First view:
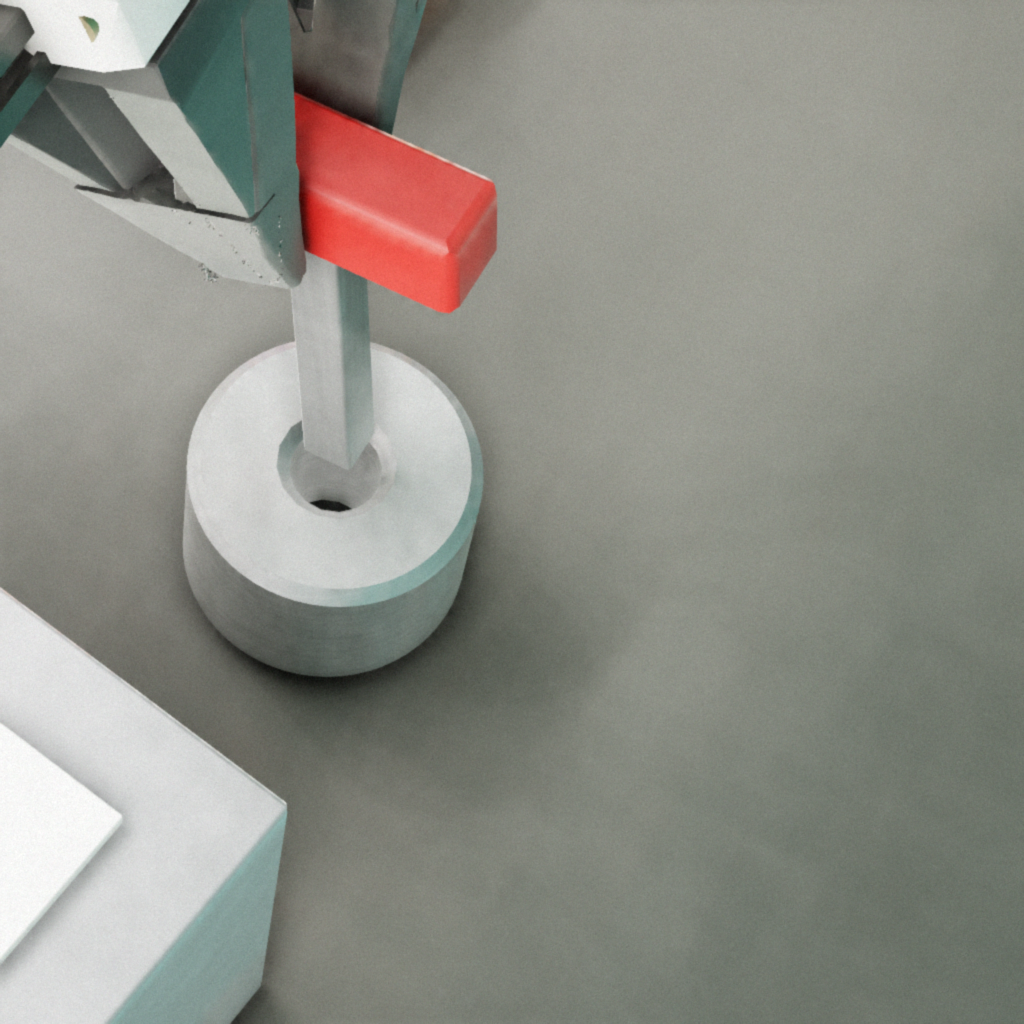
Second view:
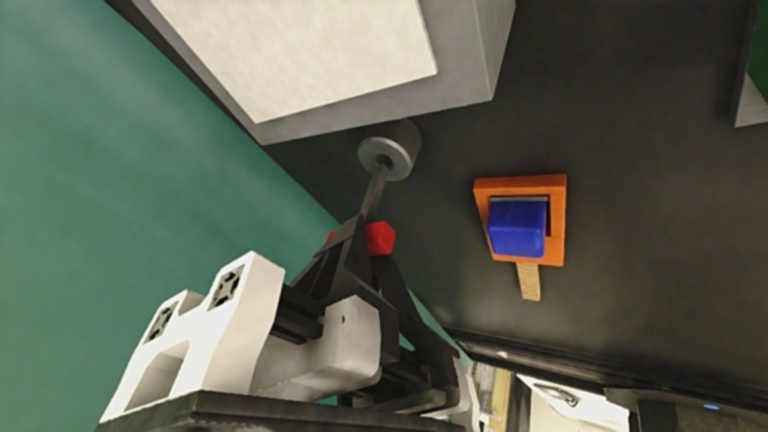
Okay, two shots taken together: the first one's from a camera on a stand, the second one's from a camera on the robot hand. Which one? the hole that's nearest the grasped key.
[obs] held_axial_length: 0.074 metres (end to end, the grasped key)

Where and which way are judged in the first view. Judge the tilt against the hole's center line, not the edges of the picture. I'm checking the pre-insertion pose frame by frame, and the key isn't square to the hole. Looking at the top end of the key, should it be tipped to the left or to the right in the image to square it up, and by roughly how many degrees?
To the right, about 6°
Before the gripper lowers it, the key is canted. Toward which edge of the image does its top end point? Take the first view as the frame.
Left
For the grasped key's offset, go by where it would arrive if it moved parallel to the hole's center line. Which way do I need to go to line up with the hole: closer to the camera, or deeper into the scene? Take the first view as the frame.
Closer to the camera.
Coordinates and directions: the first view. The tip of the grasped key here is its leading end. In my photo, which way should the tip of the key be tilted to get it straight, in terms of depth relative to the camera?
Away from the camera
